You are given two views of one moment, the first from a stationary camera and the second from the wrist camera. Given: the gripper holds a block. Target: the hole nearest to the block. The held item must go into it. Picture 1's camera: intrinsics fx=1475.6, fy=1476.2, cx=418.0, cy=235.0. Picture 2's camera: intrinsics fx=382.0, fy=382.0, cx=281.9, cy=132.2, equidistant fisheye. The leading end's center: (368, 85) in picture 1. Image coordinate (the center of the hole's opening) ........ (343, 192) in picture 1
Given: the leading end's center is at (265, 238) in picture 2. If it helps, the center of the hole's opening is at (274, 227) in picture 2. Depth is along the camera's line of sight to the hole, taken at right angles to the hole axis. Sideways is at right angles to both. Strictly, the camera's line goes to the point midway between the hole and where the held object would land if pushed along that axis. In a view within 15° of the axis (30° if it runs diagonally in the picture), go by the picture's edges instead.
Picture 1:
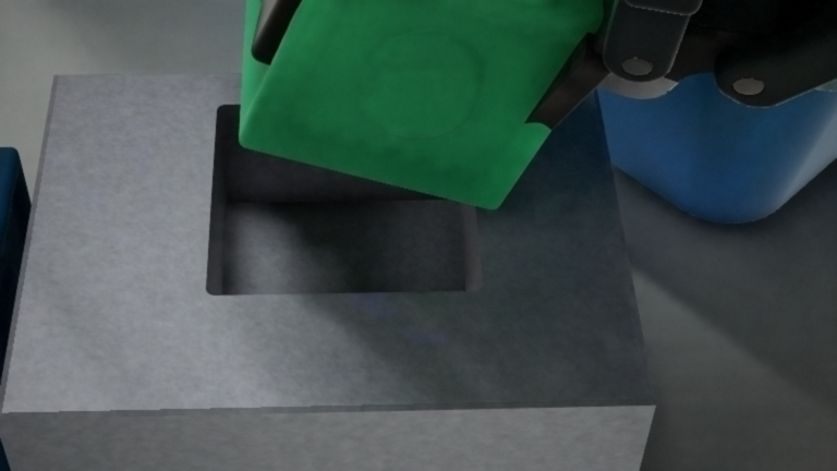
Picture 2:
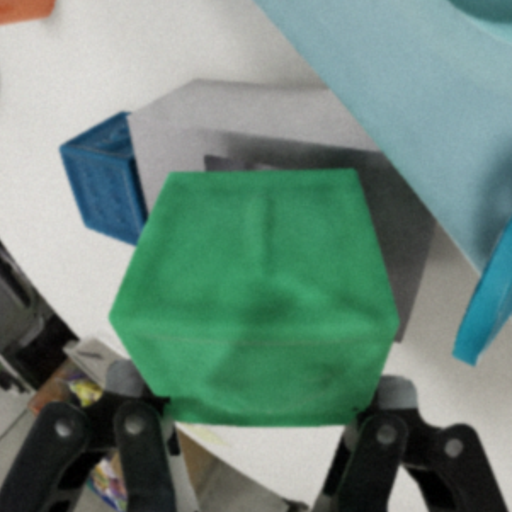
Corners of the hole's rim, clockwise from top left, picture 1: (217, 104), (465, 101), (483, 290), (205, 295)
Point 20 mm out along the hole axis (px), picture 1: (342, 124)
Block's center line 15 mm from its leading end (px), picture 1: (395, 35)
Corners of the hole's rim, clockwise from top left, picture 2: (203, 153), (350, 178), (340, 292), (219, 260)
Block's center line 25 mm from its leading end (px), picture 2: (262, 299)
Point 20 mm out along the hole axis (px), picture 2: (252, 261)
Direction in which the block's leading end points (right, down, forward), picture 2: [0.00, -0.45, 0.89]
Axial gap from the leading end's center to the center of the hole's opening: 19.5 mm
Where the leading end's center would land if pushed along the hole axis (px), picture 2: (287, 205)
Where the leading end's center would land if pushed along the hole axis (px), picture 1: (368, 152)
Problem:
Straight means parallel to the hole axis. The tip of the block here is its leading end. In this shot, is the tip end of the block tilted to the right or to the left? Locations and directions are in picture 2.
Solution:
It's tilted to the left.
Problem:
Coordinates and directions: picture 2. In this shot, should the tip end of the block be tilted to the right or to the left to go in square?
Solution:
It should be tilted to the right.
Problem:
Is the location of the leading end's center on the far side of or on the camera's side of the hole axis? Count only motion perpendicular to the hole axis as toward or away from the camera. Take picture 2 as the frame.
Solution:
Camera's side
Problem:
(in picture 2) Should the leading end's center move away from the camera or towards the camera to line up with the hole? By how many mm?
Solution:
13.0 mm away
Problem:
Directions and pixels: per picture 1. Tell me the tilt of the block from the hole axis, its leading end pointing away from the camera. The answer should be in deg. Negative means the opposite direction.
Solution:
2
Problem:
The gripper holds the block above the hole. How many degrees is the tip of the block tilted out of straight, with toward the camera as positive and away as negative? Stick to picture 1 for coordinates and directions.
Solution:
-2°
